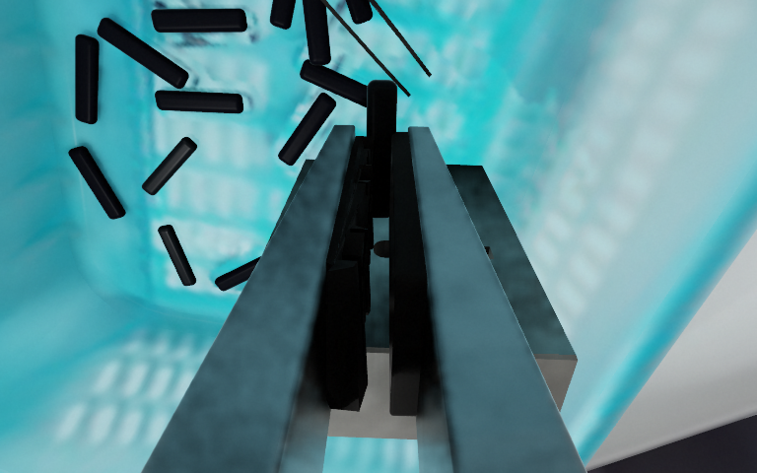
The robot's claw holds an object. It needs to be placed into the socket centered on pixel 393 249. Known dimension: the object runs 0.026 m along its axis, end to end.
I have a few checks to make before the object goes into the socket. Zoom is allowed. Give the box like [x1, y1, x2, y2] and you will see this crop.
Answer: [200, 20, 530, 350]
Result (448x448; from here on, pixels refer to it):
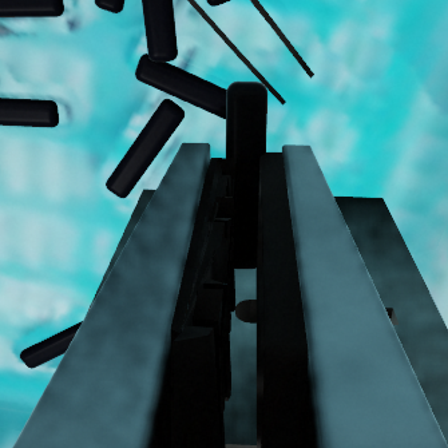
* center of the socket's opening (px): (262,311)
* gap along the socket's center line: 11.9 mm

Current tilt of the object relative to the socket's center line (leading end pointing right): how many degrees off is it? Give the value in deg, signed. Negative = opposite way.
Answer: 1

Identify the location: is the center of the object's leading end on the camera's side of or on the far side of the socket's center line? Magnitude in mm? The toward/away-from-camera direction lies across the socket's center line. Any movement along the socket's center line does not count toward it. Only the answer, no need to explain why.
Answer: camera's side, 7.2 mm

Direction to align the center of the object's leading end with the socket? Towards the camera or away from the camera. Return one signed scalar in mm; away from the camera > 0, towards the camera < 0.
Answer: 7.2
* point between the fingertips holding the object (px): (244,215)
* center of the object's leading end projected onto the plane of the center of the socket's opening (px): (241,334)
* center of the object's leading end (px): (243,267)
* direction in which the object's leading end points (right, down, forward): [-0.02, 0.86, 0.50]

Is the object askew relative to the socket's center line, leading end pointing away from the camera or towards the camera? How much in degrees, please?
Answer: 0 deg
